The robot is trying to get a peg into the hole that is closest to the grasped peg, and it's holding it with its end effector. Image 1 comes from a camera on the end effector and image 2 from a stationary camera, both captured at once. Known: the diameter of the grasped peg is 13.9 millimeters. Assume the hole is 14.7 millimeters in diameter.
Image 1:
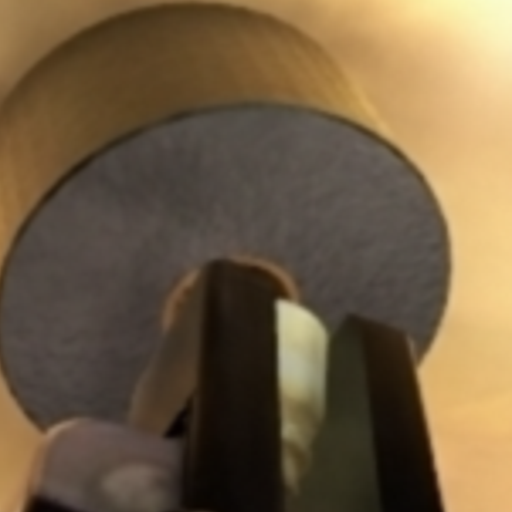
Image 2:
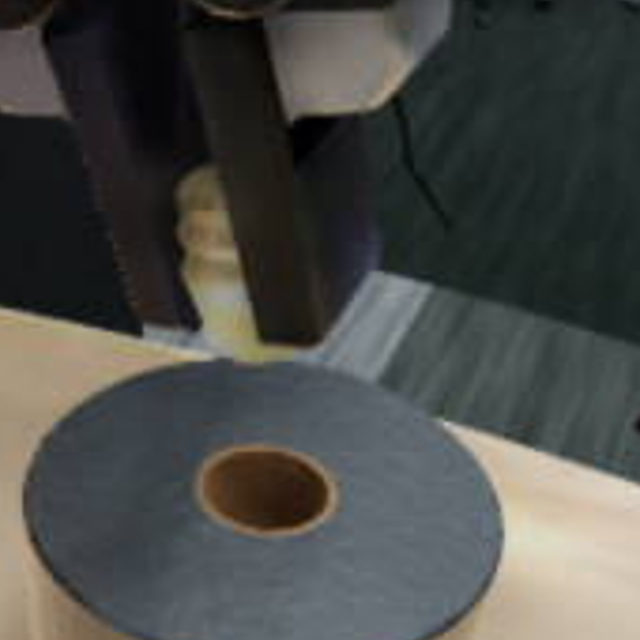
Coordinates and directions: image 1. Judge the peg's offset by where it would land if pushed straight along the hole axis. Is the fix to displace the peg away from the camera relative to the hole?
Yes
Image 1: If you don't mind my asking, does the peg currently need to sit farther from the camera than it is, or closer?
farther
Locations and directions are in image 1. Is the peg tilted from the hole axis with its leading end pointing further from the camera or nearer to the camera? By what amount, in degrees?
Nearer, 4°
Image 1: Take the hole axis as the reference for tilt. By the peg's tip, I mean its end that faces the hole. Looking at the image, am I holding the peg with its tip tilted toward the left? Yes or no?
No
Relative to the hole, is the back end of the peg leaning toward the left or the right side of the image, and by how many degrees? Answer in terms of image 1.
Toward the left side, 22 degrees
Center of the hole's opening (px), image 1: (231, 315)
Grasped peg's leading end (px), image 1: (265, 337)
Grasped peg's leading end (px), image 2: (267, 324)
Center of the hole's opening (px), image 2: (266, 488)
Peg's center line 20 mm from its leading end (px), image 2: (216, 190)
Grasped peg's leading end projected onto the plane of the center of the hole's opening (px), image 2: (258, 440)
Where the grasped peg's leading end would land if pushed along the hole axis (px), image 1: (227, 252)
